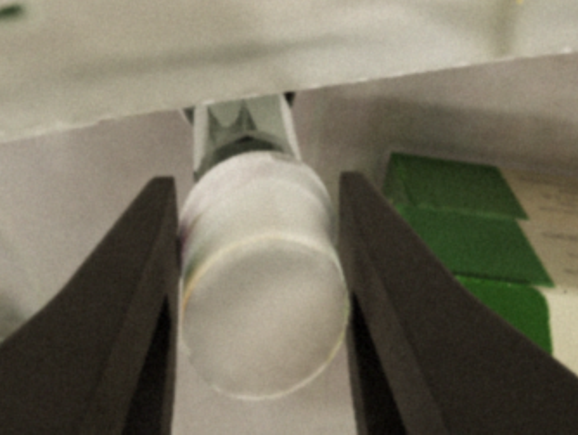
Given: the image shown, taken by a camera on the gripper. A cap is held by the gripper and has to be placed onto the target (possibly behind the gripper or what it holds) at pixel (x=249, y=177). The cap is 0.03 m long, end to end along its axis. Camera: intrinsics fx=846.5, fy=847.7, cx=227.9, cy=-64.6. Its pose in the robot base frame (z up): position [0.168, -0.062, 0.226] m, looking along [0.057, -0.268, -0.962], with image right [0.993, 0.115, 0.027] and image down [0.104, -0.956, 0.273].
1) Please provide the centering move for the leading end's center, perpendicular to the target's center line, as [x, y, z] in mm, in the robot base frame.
[0.2, -2.0, 0.0]

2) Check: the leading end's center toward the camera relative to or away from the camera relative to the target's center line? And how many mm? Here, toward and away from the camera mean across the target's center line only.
2 mm toward

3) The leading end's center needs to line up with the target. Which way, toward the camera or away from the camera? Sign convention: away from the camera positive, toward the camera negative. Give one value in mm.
2

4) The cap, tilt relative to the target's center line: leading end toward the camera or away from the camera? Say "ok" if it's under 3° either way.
away

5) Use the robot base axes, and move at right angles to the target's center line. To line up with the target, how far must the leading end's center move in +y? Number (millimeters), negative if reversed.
-2

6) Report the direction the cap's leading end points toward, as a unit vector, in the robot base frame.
[0.05, -0.26, -0.96]
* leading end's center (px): (254, 223)
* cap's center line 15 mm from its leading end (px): (258, 265)
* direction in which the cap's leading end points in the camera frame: [-0.01, -0.01, 1.00]
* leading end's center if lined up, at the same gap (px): (254, 235)
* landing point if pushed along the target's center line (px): (249, 166)
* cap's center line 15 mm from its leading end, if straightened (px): (261, 295)
